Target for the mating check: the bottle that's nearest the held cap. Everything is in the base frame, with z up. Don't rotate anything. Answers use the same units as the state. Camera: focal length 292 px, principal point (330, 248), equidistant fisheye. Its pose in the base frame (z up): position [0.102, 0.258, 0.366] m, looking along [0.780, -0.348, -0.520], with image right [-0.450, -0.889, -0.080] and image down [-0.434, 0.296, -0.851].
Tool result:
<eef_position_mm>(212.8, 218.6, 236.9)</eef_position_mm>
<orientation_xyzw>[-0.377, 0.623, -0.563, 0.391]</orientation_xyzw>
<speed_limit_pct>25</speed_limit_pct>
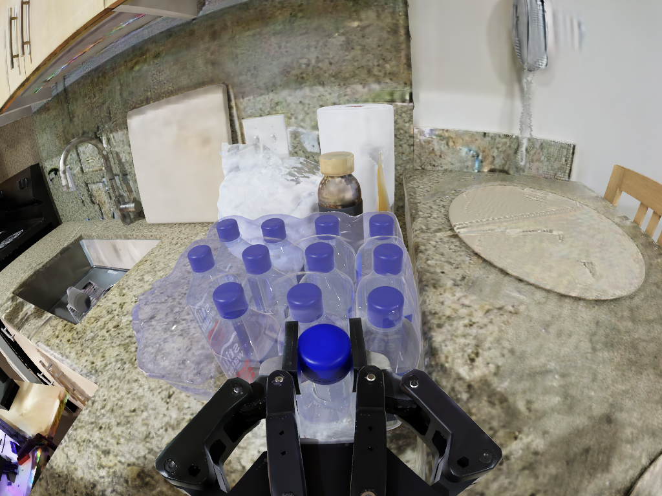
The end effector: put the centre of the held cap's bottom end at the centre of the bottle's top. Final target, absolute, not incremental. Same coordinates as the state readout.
(212.0, 217.1, 228.0)
